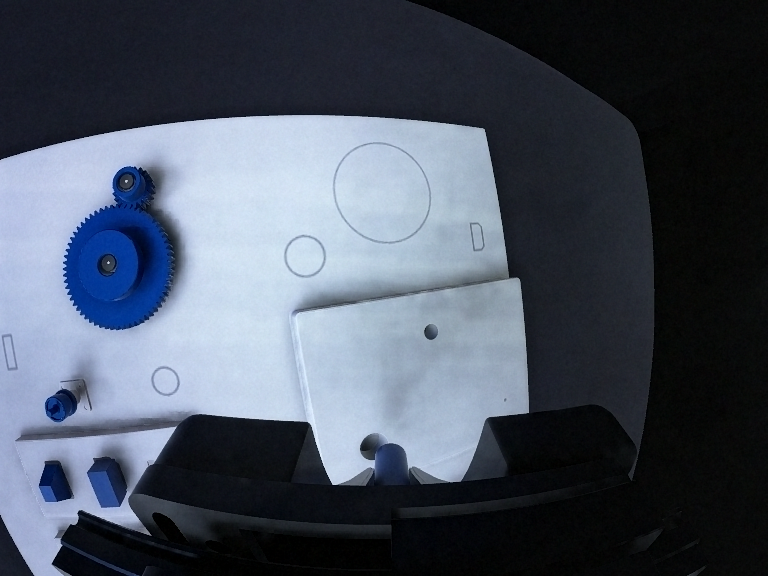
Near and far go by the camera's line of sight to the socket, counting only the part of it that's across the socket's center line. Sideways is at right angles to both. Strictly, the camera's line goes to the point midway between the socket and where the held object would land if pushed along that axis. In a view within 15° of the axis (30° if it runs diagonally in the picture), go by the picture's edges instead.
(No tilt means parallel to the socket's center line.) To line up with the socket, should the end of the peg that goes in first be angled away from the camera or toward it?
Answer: toward
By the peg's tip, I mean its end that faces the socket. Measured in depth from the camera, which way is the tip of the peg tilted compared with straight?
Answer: Away from the camera
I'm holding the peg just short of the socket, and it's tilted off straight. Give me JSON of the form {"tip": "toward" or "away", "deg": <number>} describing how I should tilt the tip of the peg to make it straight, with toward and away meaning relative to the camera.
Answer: {"tip": "toward", "deg": 16}
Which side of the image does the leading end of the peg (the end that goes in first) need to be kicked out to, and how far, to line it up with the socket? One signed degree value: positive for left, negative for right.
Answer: 17°
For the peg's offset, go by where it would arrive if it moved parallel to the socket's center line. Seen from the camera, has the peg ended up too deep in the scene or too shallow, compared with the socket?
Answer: Too shallow
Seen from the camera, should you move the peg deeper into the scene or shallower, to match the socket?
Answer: Deeper
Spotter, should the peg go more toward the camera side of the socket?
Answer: No
